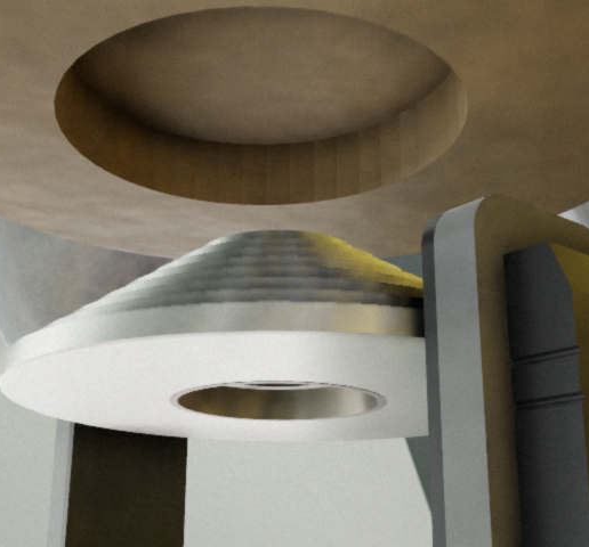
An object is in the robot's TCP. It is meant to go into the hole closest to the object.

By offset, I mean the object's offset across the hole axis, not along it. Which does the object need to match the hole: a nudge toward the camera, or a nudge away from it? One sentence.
It needs a nudge away from the camera.

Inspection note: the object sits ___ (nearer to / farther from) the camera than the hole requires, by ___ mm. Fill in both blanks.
Nearer to, 3.3 mm

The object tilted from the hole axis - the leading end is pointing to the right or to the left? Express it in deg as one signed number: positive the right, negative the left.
-1

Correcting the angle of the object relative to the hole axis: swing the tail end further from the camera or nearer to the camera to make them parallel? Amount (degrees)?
Nearer, 1°

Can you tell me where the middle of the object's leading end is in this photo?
[275, 258]

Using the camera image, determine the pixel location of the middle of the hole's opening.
[256, 125]

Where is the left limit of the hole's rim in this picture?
[57, 124]

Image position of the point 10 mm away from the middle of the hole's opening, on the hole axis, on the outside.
[254, 184]

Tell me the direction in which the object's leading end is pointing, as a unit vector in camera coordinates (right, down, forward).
[0.03, -0.95, 0.31]

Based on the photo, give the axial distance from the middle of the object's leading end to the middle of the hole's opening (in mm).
23.0 mm

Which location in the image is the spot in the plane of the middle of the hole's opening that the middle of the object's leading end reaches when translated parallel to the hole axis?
[278, 115]

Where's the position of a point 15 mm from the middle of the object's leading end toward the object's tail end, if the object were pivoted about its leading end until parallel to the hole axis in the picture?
[273, 360]
